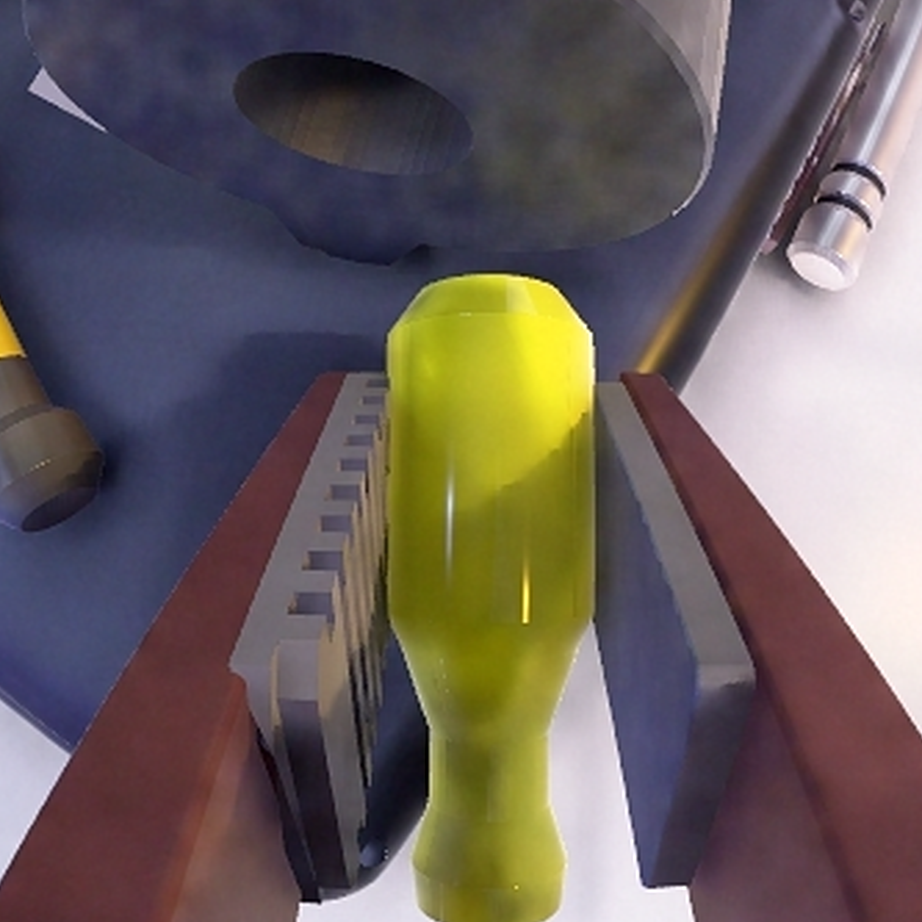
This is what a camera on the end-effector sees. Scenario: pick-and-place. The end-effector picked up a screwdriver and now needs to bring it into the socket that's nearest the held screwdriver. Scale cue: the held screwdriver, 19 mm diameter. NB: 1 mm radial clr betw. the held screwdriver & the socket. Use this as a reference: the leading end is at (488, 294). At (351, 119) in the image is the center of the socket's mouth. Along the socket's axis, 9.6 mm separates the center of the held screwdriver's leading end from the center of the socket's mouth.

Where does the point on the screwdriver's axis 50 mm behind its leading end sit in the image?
(491, 829)

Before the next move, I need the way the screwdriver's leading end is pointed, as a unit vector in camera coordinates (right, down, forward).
[0.00, -1.00, 0.04]

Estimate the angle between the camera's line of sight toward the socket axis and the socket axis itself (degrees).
64°

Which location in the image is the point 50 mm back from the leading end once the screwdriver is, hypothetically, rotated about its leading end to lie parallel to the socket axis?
(367, 813)

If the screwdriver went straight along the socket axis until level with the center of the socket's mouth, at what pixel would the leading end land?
(510, 203)

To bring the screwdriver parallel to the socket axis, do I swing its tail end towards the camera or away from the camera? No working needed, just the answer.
away

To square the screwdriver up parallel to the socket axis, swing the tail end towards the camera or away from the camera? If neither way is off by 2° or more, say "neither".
away

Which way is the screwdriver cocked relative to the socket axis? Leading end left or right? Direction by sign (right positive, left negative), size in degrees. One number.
-13

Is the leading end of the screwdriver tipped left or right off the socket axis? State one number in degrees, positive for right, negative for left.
-13

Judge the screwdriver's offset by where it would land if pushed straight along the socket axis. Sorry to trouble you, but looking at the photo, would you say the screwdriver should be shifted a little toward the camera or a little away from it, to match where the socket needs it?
toward
